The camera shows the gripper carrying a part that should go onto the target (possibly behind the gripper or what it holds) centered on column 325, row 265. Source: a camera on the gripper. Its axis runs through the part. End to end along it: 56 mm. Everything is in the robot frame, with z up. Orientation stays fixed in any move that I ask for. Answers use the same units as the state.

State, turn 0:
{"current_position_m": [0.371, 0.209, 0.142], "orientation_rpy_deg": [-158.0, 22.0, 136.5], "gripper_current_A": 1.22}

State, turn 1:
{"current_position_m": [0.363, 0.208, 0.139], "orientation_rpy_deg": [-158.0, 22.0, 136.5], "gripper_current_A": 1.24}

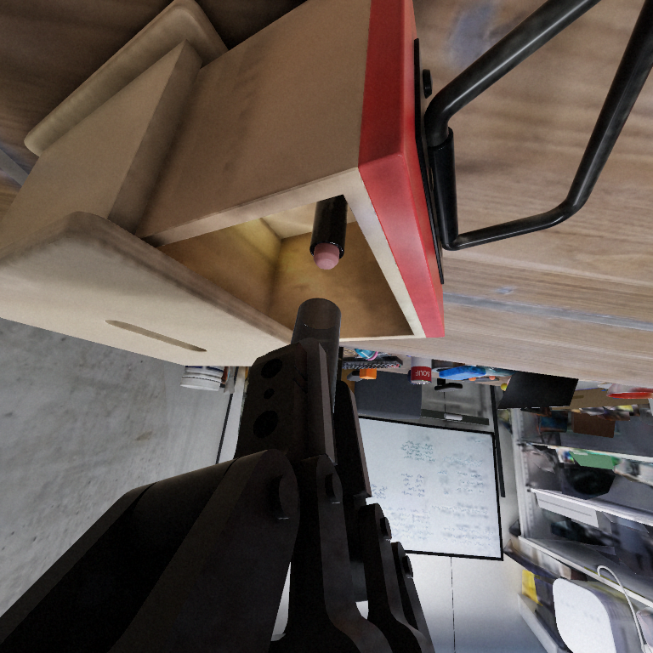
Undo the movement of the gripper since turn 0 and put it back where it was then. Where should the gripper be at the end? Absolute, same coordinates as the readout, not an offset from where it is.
[0.371, 0.209, 0.142]
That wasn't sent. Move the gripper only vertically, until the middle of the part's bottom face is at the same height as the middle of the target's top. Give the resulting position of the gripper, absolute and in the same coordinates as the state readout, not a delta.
[0.363, 0.208, 0.115]
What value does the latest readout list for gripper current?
1.24 A
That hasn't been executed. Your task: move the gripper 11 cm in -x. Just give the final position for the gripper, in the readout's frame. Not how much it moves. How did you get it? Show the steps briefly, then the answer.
Now at [0.363, 0.208, 0.139]
Move by [-0.110, 0.000, 0.000]
x: 0.363 - 0.110 = 0.253
y: 0.208 + 0.000 = 0.208
z: 0.139 + 0.000 = 0.139
Answer: [0.253, 0.208, 0.139]
